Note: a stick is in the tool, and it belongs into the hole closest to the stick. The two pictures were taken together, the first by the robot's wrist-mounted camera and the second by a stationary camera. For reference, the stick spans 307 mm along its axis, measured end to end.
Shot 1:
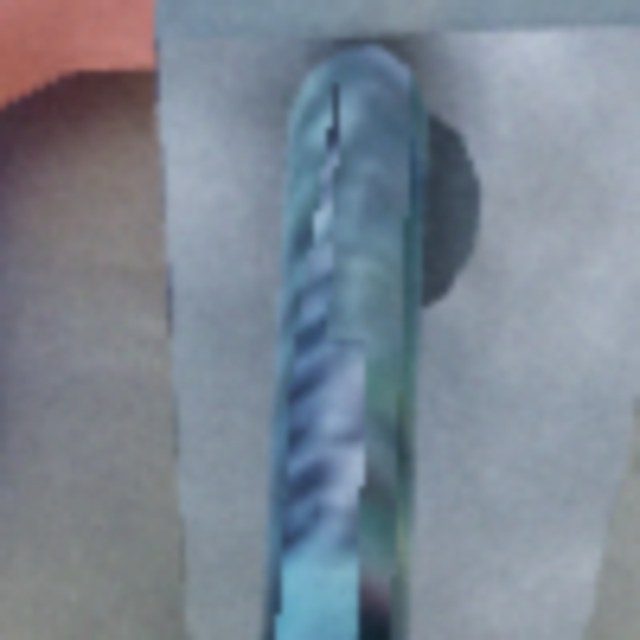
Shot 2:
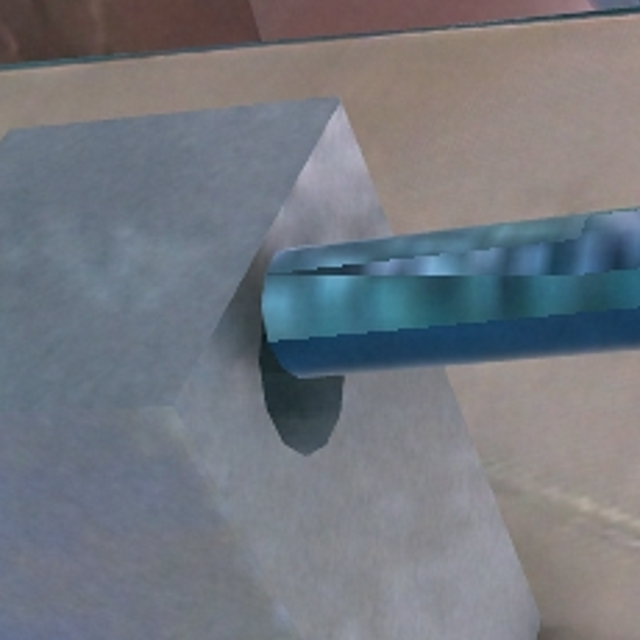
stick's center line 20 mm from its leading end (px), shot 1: (346,356)

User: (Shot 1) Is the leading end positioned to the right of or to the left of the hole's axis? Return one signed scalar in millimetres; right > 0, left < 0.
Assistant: -2.4
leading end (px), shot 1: (356,136)
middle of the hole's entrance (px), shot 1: (383,220)
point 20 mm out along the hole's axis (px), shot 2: (527,355)
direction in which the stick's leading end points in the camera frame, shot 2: [-0.94, 0.06, 0.33]
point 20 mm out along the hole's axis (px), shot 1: (371,440)

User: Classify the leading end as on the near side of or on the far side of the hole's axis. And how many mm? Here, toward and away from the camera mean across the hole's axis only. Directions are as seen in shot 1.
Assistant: 7.6 mm to the near side
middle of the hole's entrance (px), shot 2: (304,365)
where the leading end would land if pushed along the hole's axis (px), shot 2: (261,314)

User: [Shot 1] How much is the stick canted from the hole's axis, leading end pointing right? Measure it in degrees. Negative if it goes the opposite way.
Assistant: -0.6

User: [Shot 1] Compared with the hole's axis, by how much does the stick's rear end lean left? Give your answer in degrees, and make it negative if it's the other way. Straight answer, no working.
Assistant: -0.6
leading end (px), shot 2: (295,313)

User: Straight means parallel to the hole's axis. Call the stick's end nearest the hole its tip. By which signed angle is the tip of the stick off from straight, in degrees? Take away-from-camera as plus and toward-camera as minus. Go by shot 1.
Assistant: +2.4°

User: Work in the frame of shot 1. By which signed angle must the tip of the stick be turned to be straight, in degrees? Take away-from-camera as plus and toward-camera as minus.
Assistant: -2.4°
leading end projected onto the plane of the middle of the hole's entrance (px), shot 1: (358,102)
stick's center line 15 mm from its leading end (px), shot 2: (469,295)
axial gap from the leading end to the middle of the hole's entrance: 3.0 mm

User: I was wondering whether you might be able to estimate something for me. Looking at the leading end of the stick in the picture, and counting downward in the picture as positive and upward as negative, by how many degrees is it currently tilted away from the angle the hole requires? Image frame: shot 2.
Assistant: +2.2°

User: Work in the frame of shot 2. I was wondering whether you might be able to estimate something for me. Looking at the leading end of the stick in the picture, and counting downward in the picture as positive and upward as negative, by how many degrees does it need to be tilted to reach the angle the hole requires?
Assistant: -2.2°

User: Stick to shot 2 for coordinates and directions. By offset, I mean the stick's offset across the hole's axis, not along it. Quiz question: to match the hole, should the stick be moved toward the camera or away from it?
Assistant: Away from it

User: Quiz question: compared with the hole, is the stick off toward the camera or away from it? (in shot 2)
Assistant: Toward it
